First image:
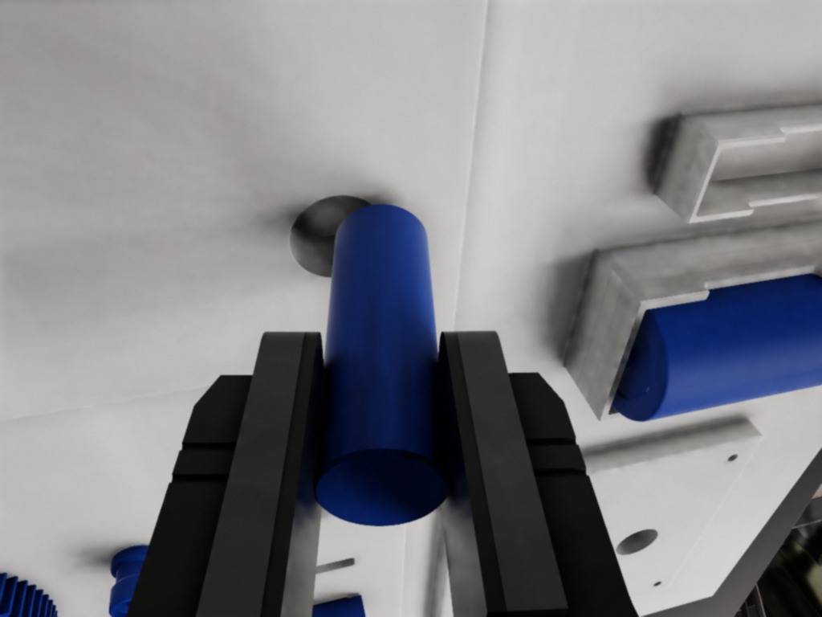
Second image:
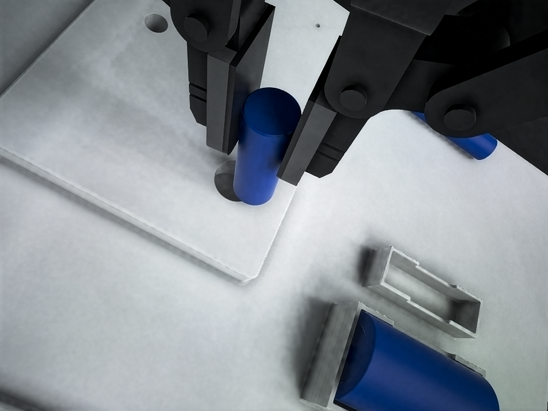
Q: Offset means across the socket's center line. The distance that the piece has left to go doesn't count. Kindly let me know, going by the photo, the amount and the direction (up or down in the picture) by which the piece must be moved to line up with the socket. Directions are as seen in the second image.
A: Up, 3 mm
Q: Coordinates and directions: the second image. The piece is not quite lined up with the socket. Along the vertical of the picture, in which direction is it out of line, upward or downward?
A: Downward
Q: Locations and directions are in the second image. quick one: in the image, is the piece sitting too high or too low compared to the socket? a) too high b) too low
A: b
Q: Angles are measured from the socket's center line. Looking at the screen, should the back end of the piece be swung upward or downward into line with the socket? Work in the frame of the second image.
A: downward
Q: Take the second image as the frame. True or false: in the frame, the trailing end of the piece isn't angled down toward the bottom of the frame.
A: True
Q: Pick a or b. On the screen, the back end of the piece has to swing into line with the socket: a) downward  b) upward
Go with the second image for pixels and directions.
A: a
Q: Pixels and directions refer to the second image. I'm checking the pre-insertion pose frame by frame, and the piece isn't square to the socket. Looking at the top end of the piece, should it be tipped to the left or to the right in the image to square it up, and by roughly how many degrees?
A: To the right, about 13°
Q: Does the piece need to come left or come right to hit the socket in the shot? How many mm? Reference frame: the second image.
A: Left, 7 mm
